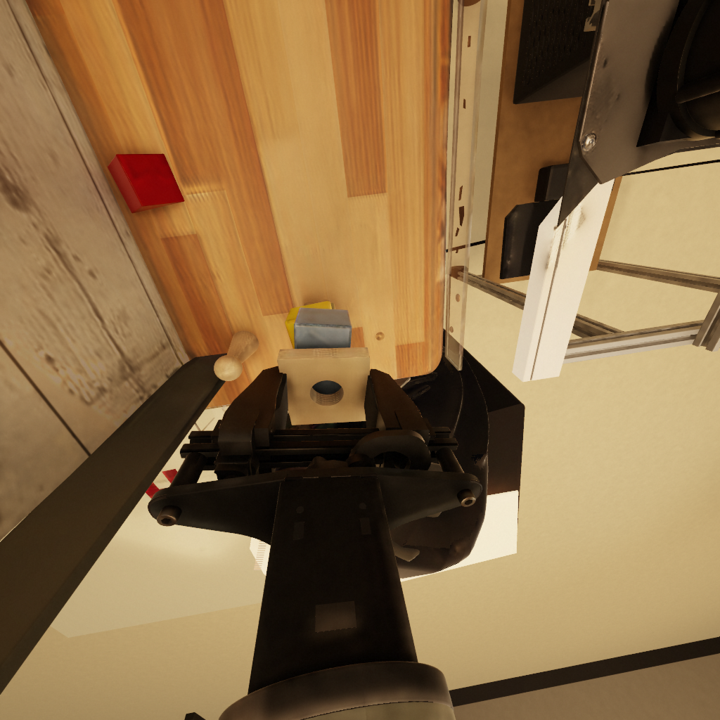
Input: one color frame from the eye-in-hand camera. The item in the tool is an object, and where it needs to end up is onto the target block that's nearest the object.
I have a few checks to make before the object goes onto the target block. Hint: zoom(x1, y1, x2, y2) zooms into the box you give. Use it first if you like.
zoom(250, 290, 410, 450)
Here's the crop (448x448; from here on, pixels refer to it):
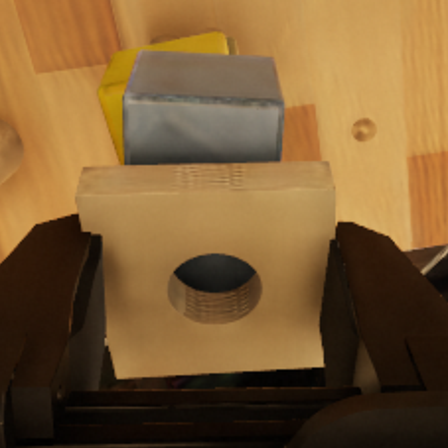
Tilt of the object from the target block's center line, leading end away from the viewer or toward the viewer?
toward
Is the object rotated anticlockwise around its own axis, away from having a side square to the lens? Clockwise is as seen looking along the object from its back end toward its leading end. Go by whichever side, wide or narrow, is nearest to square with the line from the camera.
yes
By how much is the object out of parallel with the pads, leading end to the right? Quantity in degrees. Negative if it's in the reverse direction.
+1.0
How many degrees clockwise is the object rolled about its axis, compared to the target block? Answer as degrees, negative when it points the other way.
-6.1
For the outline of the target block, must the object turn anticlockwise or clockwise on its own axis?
clockwise
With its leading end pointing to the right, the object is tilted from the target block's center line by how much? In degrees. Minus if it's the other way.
-0.2
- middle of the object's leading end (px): [217, 258]
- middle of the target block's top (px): [201, 243]
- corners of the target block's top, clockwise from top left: [120, 94], [287, 101], [267, 364], [127, 364]
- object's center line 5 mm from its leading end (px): [217, 275]
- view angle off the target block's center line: 30.7°
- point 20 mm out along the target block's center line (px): [199, 302]
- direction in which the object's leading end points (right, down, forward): [-0.10, -0.56, 0.82]
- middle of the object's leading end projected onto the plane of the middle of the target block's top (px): [217, 243]
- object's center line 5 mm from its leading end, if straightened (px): [217, 272]
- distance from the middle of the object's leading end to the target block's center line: 3 mm
